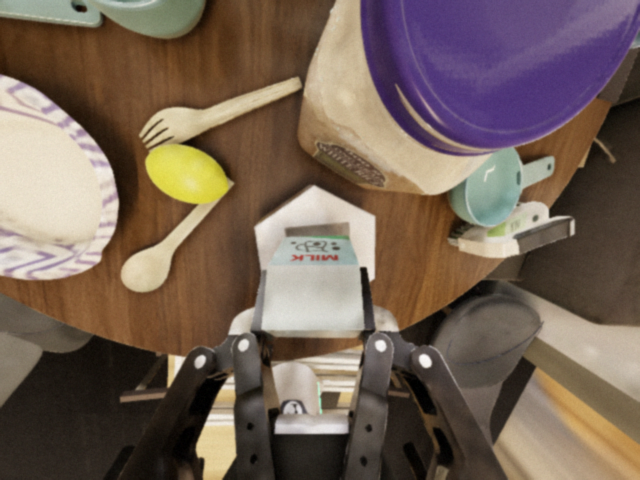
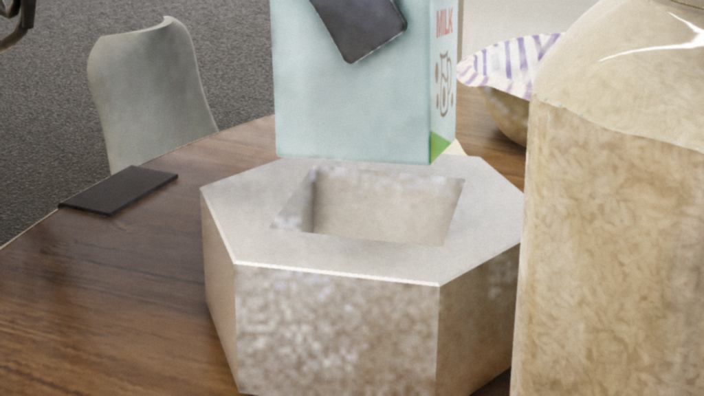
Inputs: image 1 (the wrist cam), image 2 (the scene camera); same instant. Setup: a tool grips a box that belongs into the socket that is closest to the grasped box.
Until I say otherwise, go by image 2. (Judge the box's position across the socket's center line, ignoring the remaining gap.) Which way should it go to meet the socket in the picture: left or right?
Right
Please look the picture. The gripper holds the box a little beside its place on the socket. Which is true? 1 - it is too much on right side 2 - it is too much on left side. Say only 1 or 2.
2
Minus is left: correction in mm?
1 mm
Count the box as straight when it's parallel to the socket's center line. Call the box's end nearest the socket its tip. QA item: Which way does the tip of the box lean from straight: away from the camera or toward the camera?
The tip leans 10° toward the camera.
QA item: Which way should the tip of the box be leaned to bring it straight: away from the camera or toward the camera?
The tip should be leaned 10° away from the camera.
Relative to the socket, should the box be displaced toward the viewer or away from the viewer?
Toward the viewer
